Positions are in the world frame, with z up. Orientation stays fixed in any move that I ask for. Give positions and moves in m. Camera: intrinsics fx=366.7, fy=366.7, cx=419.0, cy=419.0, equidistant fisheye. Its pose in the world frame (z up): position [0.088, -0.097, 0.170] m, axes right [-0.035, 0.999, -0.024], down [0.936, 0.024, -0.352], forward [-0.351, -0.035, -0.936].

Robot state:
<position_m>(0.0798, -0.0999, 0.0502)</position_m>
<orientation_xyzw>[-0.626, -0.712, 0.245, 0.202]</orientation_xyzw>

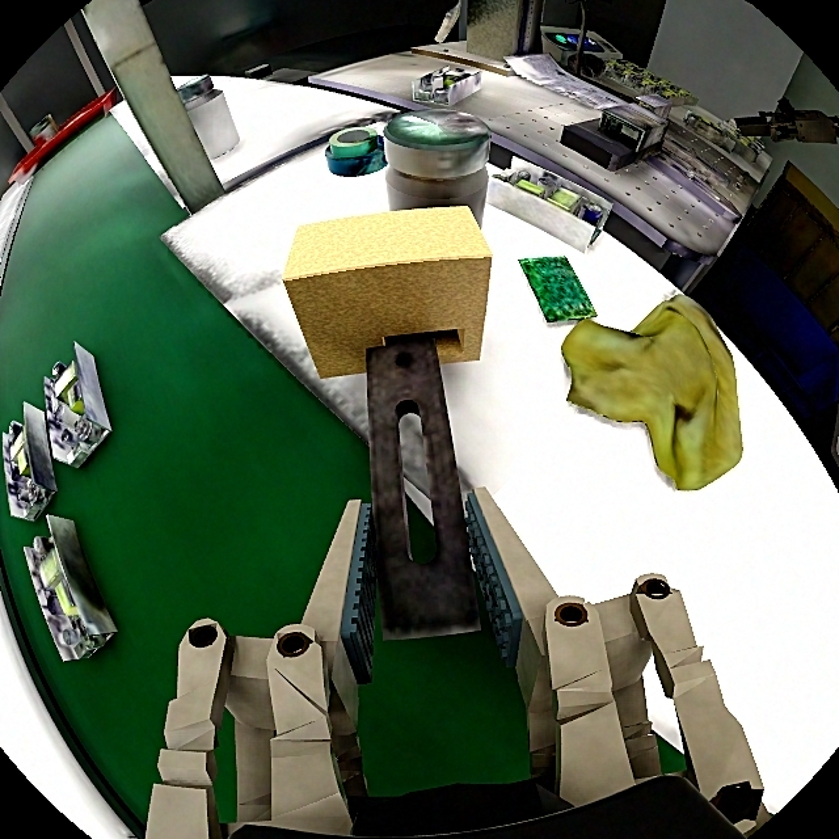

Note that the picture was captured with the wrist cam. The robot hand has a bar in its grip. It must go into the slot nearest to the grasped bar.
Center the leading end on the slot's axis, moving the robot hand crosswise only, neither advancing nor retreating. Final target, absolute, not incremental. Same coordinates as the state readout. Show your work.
Now at (0.0798, -0.0999, 0.0502)
Move by (-0.0016, 0.0101, 0.0001)
x: 0.0798 - 0.0016 = 0.0782
y: -0.0999 + 0.0101 = -0.0898
z: 0.0502 + 0.0001 = 0.0503
Final answer: (0.0782, -0.0898, 0.0503)

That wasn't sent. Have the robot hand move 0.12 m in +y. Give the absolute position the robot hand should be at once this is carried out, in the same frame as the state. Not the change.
(0.0798, 0.0201, 0.0502)

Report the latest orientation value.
[-0.626, -0.712, 0.245, 0.202]
